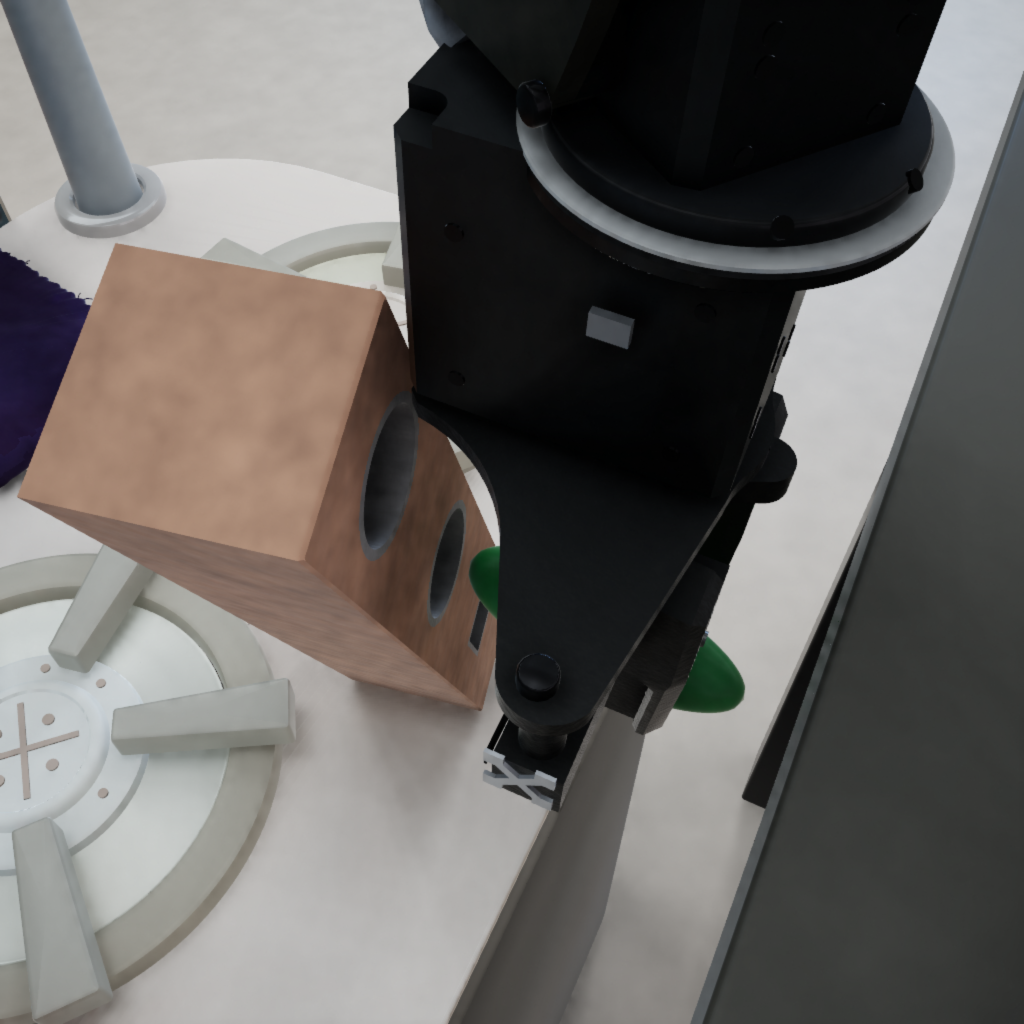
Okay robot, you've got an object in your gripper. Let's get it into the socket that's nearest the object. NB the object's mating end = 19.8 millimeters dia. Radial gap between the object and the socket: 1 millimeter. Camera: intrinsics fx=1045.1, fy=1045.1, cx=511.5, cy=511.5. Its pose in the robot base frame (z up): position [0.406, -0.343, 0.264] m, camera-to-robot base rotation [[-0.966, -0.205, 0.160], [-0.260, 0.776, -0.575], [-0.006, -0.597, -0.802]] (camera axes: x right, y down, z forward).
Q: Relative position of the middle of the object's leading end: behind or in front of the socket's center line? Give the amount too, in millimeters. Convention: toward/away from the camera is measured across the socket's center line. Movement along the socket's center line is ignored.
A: In front, 1 mm
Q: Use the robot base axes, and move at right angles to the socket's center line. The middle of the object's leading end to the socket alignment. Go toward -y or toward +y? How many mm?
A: +y, 1 mm
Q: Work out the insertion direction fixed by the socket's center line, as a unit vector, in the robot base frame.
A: [1.00, 0.00, 0.00]
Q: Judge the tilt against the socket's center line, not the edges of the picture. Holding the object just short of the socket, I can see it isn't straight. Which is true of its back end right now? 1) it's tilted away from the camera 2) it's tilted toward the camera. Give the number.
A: 1
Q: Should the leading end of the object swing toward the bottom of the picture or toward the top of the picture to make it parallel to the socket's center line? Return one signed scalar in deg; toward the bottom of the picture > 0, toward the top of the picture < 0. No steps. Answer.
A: 14
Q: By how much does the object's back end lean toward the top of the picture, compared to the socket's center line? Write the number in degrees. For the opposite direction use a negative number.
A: -14
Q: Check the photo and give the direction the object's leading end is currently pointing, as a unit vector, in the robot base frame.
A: [0.97, -0.17, 0.19]
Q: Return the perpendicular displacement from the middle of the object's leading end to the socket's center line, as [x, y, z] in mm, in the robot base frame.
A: [0.0, 0.8, -1.4]
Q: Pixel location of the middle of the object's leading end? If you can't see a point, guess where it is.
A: (470, 560)
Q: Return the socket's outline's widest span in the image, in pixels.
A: 112 px
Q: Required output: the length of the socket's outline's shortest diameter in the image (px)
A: 23 px
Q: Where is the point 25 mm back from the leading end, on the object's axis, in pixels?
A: (586, 619)
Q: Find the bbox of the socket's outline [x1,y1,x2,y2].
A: [430, 508, 463, 617]
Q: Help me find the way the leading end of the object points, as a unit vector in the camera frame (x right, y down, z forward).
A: [-0.89, -0.45, 0.10]
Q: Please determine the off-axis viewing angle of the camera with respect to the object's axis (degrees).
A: 83°
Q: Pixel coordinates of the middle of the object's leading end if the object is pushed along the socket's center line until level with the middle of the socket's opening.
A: (448, 555)
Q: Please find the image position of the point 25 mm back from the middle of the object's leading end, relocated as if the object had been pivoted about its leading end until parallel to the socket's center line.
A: (596, 588)
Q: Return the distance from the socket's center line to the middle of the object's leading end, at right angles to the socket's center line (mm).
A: 2 mm
